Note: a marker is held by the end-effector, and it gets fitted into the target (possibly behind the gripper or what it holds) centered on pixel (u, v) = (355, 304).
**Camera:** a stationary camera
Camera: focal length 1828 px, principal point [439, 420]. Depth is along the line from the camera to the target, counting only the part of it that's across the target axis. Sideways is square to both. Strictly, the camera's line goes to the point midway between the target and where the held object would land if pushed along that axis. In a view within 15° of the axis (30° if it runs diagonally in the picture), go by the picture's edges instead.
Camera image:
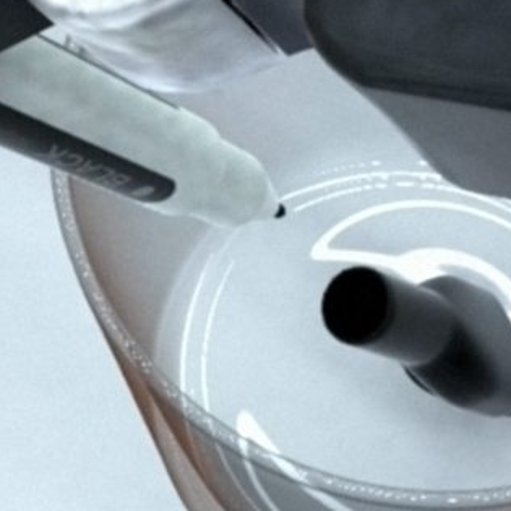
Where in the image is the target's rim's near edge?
[384, 316]
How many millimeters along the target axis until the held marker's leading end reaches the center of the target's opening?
17.4 mm
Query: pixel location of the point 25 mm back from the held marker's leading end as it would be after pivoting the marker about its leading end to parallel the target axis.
[170, 165]
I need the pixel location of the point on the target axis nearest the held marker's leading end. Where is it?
[288, 281]
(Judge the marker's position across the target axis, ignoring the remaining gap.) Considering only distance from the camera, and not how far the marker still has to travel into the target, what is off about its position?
It is too far from the camera
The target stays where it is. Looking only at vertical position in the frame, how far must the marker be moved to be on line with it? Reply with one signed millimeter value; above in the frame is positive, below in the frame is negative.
-7.1 mm
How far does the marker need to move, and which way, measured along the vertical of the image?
7.1 mm toward the bottom
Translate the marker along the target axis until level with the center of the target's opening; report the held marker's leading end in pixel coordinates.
[353, 242]
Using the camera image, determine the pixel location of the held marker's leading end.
[286, 214]
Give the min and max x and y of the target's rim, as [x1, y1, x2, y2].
[324, 270, 387, 339]
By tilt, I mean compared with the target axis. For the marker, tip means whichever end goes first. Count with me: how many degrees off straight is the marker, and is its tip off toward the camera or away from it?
4 degrees, away from the camera.
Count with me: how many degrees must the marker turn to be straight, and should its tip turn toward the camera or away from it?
4 degrees, toward the camera.
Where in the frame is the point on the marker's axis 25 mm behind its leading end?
[184, 167]
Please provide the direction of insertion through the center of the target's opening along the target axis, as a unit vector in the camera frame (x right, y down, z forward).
[0.41, 0.10, 0.91]
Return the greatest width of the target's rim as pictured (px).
70
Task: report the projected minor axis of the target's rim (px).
61
